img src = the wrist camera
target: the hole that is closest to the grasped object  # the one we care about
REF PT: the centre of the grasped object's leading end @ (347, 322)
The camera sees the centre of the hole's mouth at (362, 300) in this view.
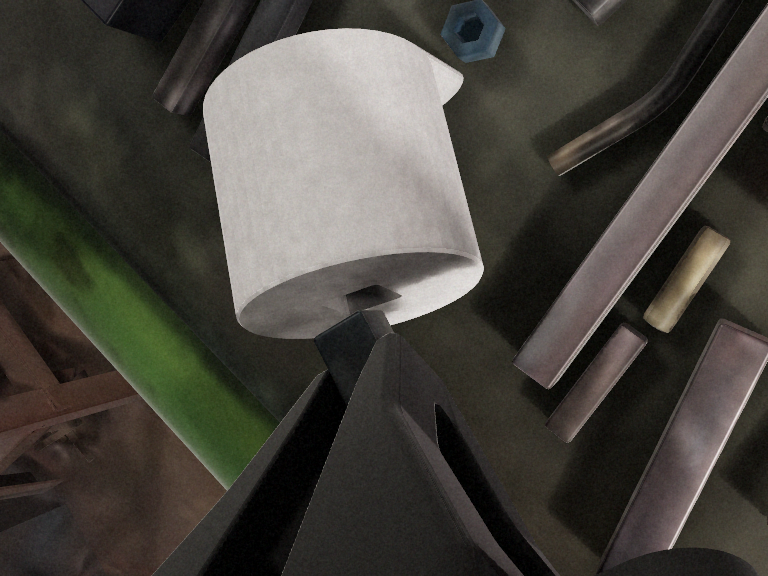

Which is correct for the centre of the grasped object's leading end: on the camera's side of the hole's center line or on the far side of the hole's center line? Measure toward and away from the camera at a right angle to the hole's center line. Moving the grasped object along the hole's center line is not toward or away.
camera's side

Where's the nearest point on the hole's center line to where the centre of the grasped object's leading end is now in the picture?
(368, 331)

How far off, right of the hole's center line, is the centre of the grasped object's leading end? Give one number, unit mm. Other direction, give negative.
-3

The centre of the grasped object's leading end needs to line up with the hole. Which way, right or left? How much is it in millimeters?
right, 3 mm

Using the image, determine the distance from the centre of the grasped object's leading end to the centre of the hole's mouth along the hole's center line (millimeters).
6 mm

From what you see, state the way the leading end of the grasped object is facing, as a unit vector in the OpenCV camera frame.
[-0.46, -0.87, 0.19]

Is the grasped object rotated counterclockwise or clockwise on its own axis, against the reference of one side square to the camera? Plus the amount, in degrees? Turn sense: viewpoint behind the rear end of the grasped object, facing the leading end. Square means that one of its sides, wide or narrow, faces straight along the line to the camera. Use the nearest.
counterclockwise, 20.6°

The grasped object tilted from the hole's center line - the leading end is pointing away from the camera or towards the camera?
towards

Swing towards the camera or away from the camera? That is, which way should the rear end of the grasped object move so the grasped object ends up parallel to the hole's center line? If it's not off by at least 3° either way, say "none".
towards

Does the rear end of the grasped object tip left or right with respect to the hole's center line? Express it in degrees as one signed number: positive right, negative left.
15.5

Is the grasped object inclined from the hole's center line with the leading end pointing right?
no

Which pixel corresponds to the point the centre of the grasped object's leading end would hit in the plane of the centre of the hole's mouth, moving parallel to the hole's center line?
(340, 290)

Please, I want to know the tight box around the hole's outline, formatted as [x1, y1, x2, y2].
[318, 283, 404, 314]
